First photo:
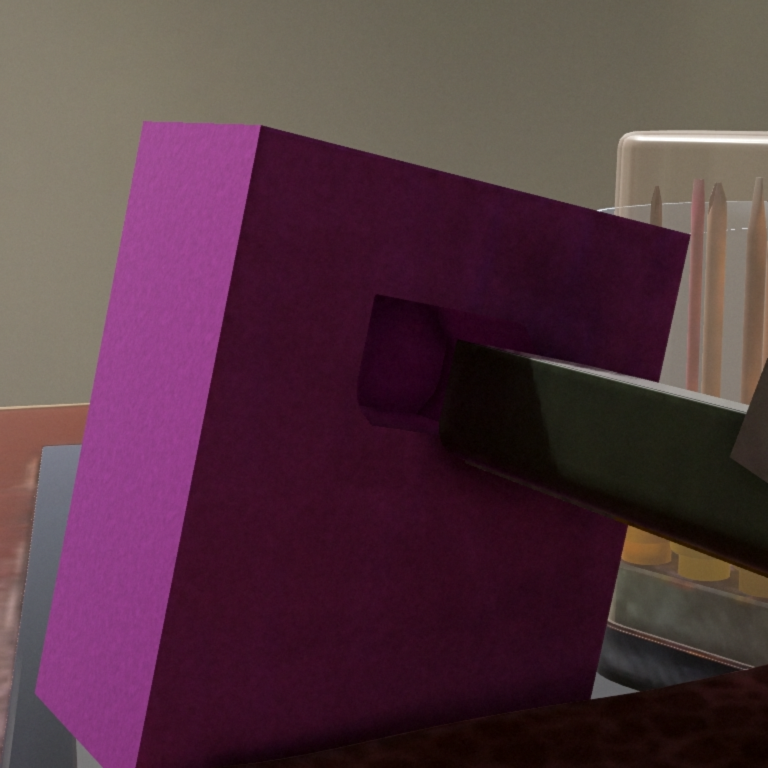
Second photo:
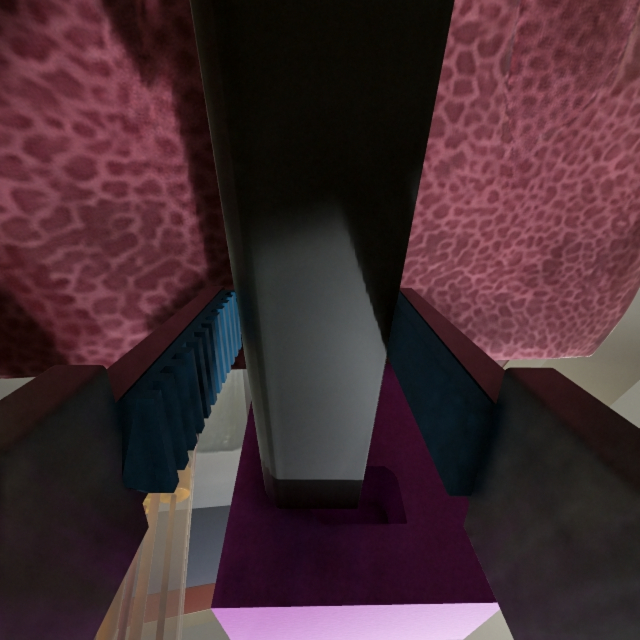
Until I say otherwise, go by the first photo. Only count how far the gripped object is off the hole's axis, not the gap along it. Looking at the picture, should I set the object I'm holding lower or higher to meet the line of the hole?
higher
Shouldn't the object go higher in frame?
Yes
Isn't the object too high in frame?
No
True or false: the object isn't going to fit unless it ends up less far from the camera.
True
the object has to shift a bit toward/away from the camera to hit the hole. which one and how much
toward, 19.2 mm
